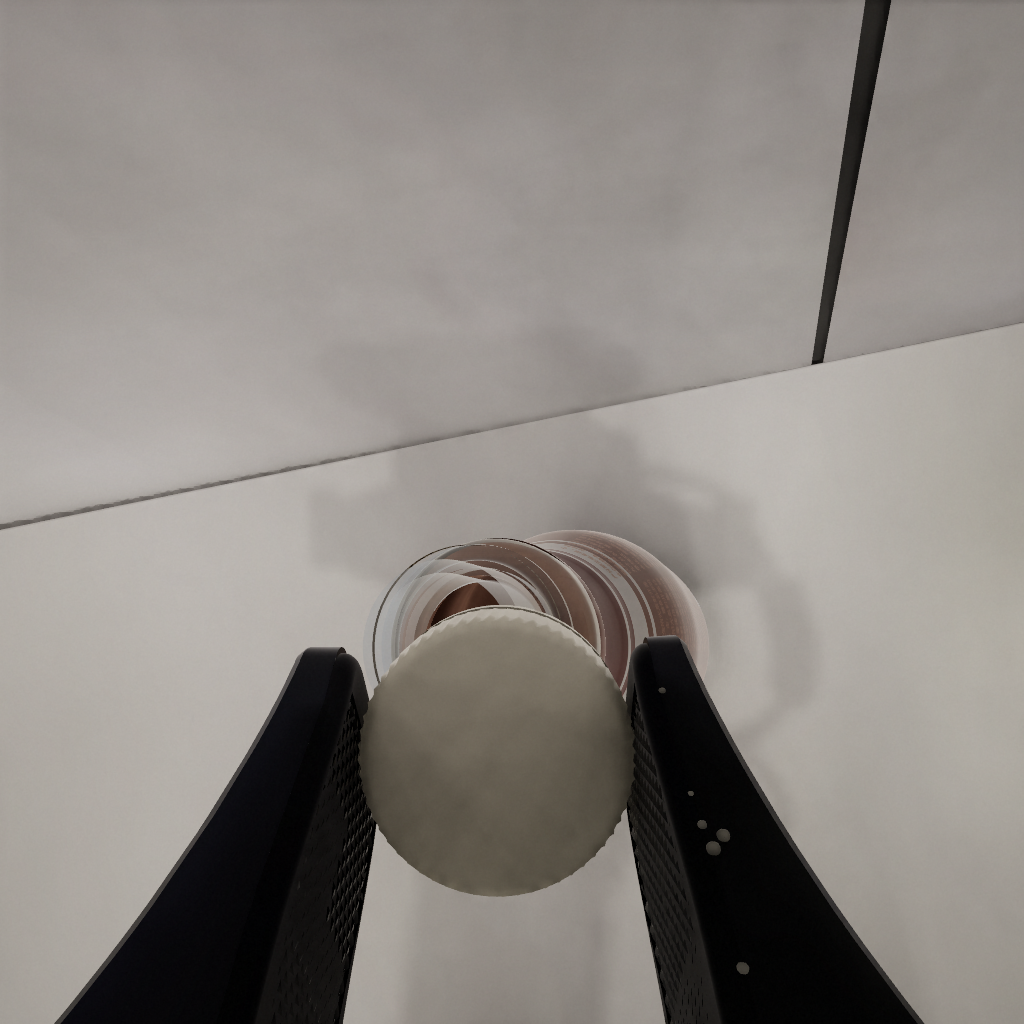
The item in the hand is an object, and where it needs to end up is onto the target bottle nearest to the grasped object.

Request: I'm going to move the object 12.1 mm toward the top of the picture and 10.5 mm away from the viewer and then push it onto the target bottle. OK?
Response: Not yet. Tilt the object's rear end 9° toward the top of the picture and 14° away from the viewer, pivoting on its leading end. Then make that move, and guide it straight on.

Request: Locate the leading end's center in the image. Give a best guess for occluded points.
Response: (501, 727)

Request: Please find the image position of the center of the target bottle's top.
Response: (441, 645)

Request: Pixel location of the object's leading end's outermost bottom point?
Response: (518, 851)

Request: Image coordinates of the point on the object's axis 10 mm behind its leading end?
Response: (498, 746)

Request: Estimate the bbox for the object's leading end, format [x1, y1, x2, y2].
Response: [379, 604, 623, 852]

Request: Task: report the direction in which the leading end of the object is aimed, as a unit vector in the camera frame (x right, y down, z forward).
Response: [0.02, 0.04, 1.00]

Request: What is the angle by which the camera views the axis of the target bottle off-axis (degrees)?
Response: 21

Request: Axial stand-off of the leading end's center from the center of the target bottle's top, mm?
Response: 9.2 mm

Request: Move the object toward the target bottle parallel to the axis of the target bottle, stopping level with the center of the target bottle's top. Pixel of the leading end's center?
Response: (520, 721)

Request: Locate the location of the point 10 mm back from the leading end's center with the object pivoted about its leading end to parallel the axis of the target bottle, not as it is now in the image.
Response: (475, 736)
